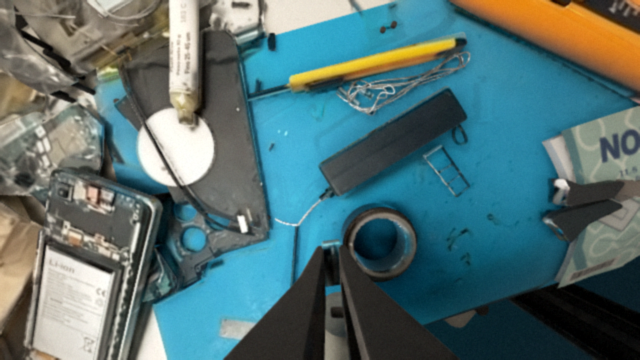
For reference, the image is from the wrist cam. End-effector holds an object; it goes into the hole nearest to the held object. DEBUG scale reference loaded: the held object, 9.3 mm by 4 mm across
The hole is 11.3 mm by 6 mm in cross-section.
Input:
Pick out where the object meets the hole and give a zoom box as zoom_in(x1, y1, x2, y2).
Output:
zoom_in(280, 210, 410, 340)
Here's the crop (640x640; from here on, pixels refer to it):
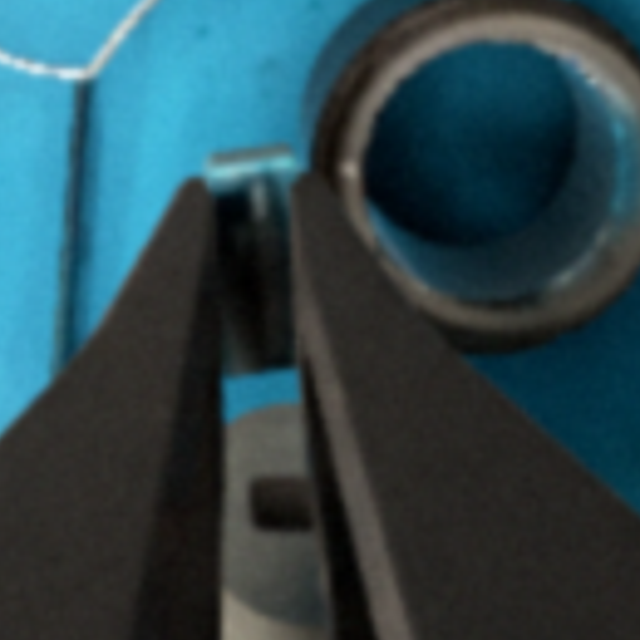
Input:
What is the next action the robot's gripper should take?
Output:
Swing the object's tail end 4° right, pivoting on its leading end. Turn it 7° clockwise, as seen from its tail end. Move the object 5.4 mm right and 6.5 mm towards the camera. Then push it straight in.
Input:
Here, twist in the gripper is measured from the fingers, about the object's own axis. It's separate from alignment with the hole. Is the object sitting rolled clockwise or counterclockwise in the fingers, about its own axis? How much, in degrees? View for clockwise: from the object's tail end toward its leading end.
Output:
Counterclockwise, 7°
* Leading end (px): (261, 361)
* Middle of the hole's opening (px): (302, 503)
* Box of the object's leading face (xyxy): [217, 340, 305, 383]
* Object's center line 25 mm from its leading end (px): (251, 188)
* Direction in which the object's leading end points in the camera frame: [0.06, 0.91, 0.41]
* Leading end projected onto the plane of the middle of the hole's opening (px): (258, 443)
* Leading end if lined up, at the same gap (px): (308, 419)
